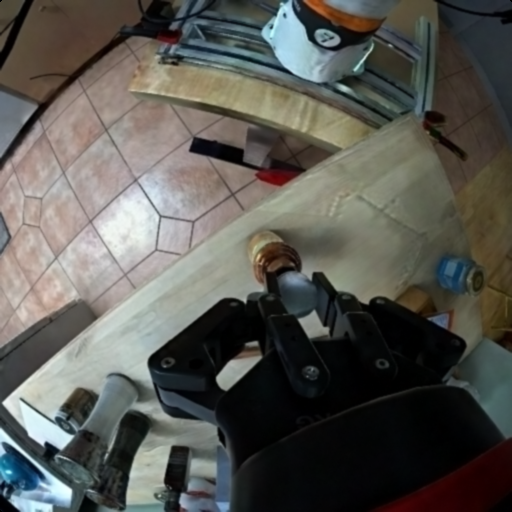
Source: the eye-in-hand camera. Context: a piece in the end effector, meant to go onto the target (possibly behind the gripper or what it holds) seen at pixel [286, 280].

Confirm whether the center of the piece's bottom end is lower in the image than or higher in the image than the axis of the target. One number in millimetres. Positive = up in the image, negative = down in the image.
-7

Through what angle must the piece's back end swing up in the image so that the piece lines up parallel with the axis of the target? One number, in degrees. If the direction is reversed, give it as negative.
-6

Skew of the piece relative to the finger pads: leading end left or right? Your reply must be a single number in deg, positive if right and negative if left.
0

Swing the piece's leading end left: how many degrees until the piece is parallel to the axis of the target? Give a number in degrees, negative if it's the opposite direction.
+2

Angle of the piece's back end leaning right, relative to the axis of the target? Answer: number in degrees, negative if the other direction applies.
-2

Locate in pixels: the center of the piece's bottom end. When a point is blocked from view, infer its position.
(292, 291)

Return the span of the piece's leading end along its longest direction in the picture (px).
42 px

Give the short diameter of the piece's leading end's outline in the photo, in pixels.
39 px

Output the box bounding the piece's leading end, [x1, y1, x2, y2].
[271, 271, 312, 311]

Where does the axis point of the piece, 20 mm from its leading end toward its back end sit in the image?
(297, 298)

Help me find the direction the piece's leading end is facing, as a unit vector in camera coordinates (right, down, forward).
[-0.04, -0.09, 1.00]

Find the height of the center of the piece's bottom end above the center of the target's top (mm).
5 mm

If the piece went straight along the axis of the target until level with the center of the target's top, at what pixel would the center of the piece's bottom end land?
(290, 289)
